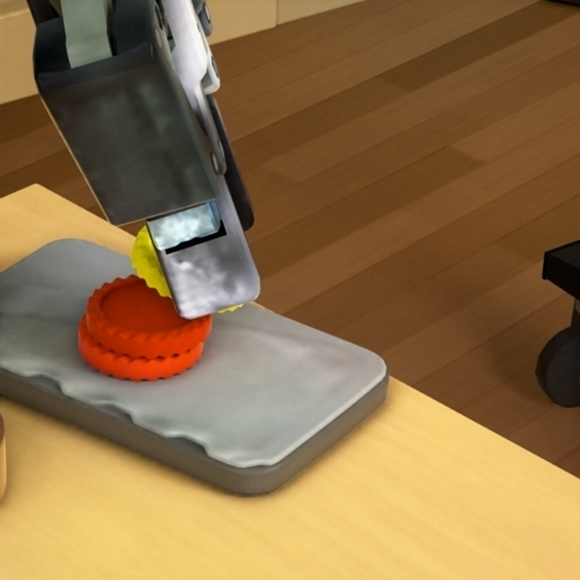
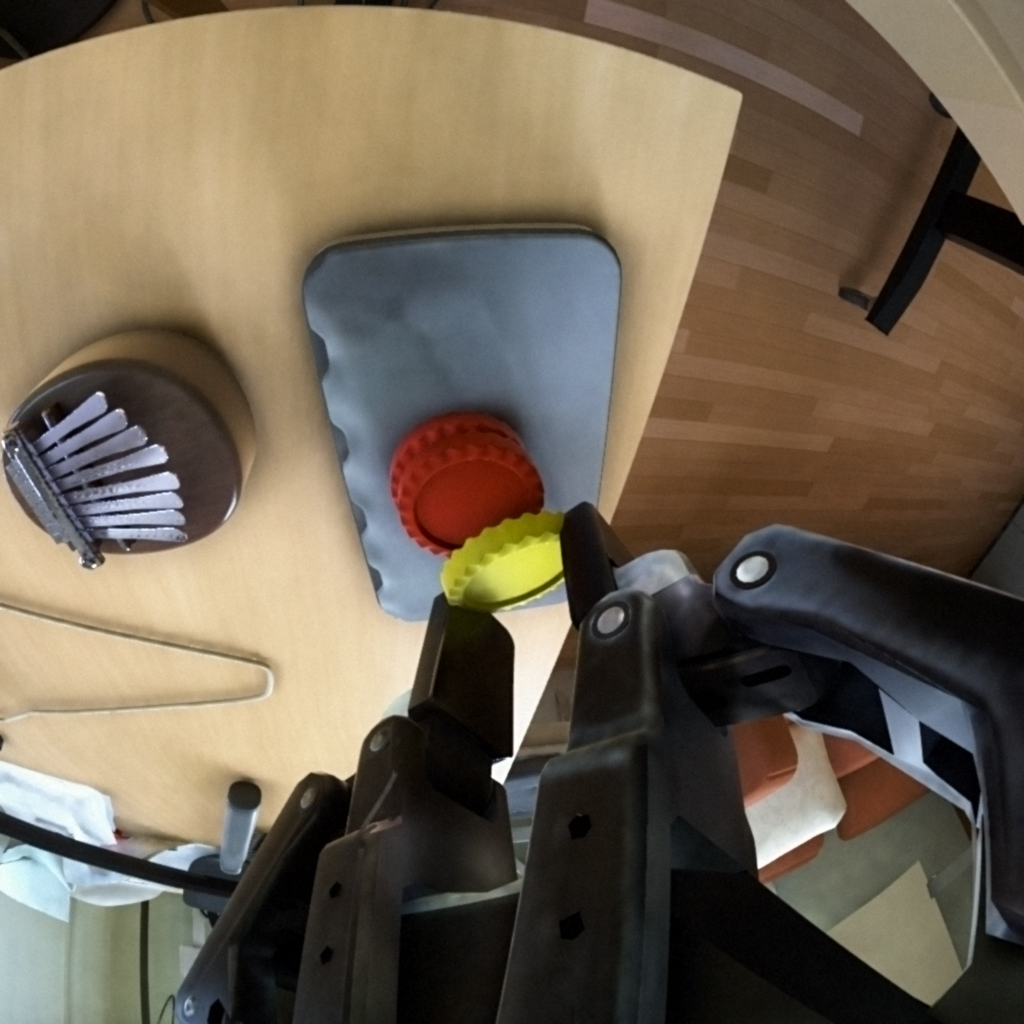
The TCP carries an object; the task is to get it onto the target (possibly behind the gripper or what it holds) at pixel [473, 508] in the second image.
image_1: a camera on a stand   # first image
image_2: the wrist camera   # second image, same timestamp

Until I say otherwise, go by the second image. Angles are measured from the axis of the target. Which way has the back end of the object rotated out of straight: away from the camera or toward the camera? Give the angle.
Away from the camera, 17°
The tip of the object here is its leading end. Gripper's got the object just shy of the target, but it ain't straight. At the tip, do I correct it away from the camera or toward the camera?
Away
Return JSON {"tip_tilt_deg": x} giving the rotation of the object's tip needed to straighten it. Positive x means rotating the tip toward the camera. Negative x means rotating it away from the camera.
{"tip_tilt_deg": -17}
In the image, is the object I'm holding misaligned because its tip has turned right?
No
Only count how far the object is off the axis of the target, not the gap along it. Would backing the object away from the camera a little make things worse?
Yes
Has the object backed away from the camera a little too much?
Yes
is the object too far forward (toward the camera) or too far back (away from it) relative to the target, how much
too far back, 8 mm
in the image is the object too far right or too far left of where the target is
too far right
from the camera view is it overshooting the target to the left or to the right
to the right
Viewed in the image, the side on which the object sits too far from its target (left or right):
Right
